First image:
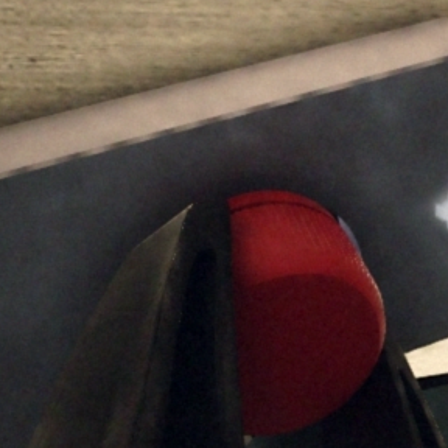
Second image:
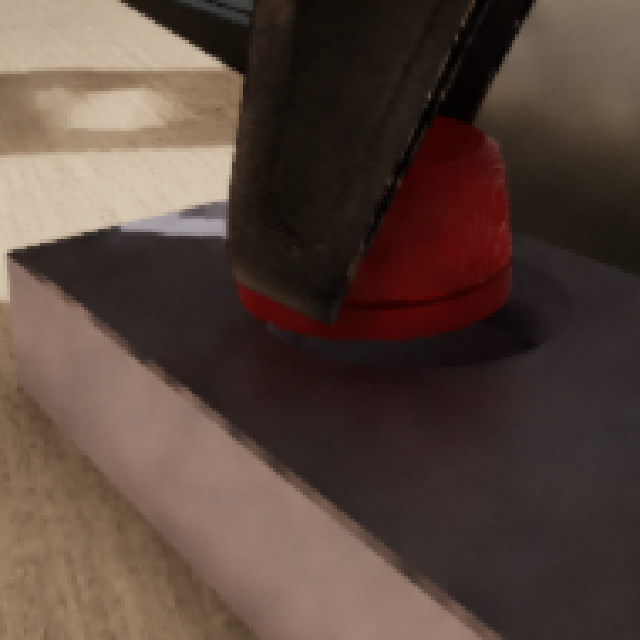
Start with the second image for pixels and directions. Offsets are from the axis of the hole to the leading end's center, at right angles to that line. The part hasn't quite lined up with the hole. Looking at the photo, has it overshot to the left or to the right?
It has overshot to the left.
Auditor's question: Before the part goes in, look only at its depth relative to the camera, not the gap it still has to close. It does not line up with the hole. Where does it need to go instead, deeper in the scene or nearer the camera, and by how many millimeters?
Deeper in the scene, 4 mm
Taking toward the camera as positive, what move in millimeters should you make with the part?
-4 mm
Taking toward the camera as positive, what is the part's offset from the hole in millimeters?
4 mm
